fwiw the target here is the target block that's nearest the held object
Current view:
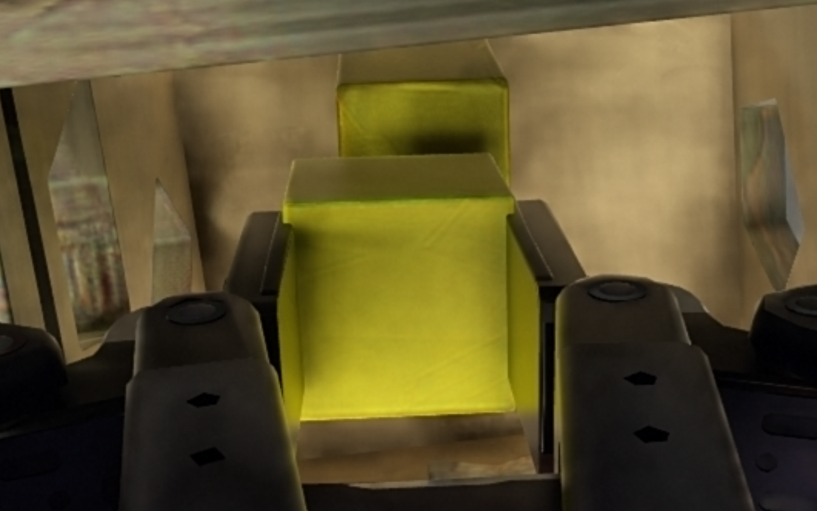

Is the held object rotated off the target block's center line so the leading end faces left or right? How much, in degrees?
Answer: left, 1.2 degrees

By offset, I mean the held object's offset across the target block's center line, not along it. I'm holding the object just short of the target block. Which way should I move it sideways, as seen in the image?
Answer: Right.

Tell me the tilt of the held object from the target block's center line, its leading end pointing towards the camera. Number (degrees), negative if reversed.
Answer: -4.5

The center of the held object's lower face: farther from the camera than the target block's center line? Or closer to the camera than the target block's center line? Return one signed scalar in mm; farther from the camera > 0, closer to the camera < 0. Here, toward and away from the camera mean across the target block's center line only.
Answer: 4.2

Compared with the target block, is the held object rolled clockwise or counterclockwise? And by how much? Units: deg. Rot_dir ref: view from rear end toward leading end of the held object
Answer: clockwise, 0.9 degrees

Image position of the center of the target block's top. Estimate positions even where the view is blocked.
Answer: x=425, y=165

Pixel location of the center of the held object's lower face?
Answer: x=394, y=250

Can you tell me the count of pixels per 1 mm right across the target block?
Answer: 5.9

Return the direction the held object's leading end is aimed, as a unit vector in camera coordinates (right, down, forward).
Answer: [-0.07, -0.18, 0.98]

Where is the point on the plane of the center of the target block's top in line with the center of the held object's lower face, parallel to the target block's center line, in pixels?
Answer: x=391, y=192
